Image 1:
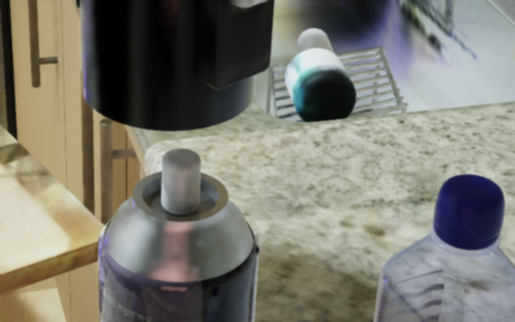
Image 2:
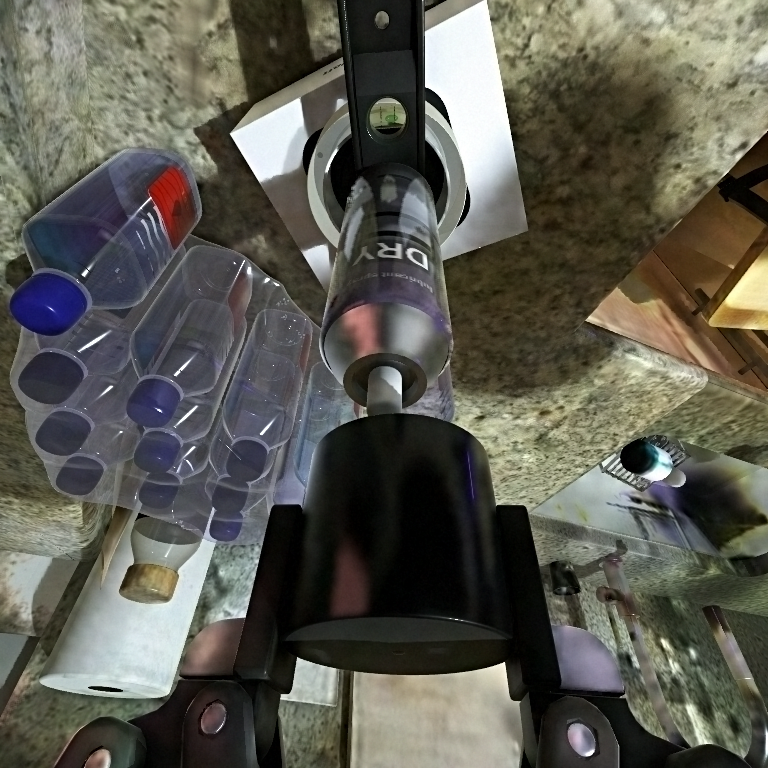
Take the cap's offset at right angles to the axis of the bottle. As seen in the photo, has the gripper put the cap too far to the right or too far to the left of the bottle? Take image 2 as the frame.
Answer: It has put it too far to the right.
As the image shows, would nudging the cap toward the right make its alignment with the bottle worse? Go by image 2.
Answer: Yes
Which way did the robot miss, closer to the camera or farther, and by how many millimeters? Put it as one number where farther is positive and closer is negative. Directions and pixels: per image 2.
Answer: -2 mm
